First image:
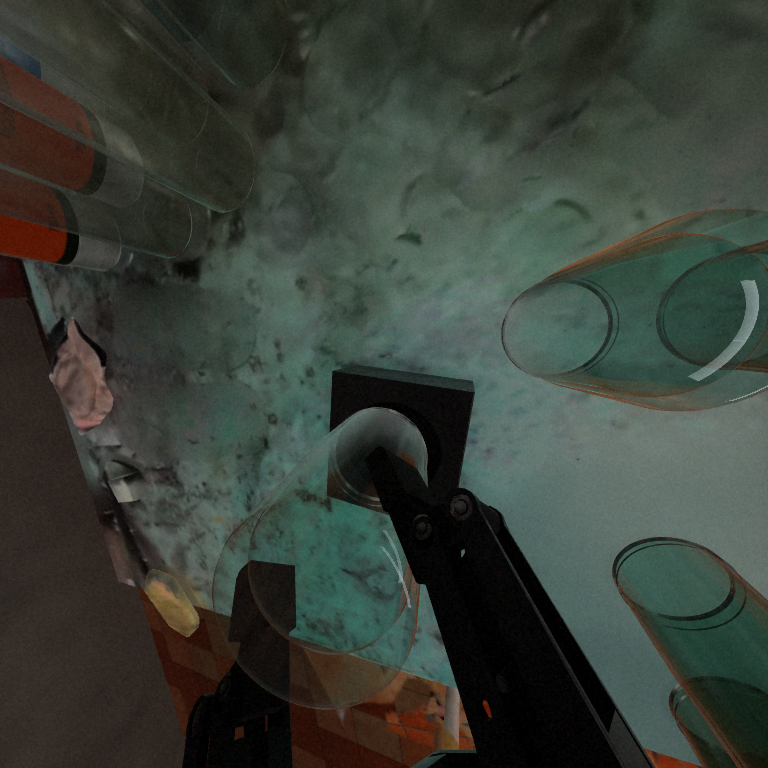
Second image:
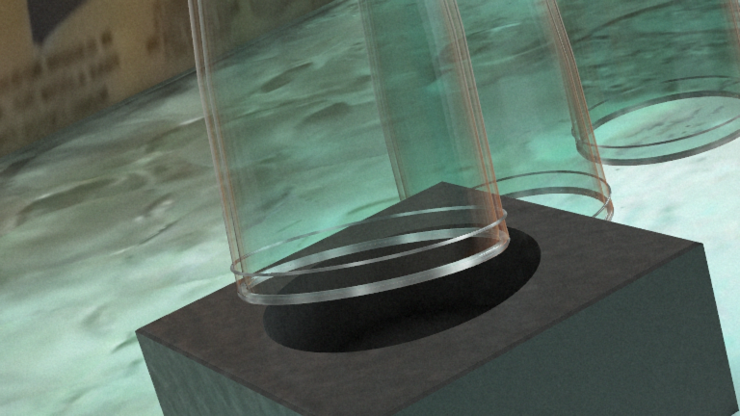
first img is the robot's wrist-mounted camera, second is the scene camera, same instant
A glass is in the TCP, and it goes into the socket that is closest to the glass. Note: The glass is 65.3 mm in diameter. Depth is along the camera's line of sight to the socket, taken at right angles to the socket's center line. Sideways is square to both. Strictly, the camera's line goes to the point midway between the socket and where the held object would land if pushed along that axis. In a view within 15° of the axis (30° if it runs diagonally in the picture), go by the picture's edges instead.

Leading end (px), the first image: [378, 454]
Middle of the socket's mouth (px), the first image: [391, 448]
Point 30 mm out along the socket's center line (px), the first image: [376, 470]
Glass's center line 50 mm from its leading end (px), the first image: [362, 489]
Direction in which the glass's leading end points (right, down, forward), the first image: [0.13, -0.05, 0.99]
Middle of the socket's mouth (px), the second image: [400, 284]
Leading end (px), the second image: [374, 268]
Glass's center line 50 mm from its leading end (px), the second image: [331, 57]
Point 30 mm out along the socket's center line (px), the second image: [367, 167]
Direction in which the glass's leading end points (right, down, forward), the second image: [0.20, 0.97, 0.13]
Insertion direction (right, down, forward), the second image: [0.26, 0.91, 0.33]
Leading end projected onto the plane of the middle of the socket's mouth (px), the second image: [382, 297]
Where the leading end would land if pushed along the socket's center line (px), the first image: [382, 449]

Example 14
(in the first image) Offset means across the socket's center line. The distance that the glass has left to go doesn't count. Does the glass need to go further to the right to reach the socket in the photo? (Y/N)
Y

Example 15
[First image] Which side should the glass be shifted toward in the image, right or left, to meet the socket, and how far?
Right, 5.1 mm

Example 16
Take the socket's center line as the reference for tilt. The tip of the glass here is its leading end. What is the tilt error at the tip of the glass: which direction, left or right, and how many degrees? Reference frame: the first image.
Left, 5°

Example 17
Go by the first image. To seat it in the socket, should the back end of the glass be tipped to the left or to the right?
left

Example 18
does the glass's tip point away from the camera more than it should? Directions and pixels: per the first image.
yes

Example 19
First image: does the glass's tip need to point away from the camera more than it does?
no

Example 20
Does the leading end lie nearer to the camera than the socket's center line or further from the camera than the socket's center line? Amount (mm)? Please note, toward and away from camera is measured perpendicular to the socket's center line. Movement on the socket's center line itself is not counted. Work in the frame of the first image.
Further, 4.8 mm

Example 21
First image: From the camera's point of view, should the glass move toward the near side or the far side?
Toward the near side.

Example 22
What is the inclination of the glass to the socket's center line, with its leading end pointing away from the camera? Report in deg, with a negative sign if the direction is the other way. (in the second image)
-12

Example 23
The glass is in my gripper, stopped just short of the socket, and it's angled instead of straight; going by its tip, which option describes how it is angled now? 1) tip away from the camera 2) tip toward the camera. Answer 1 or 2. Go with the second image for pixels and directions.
2
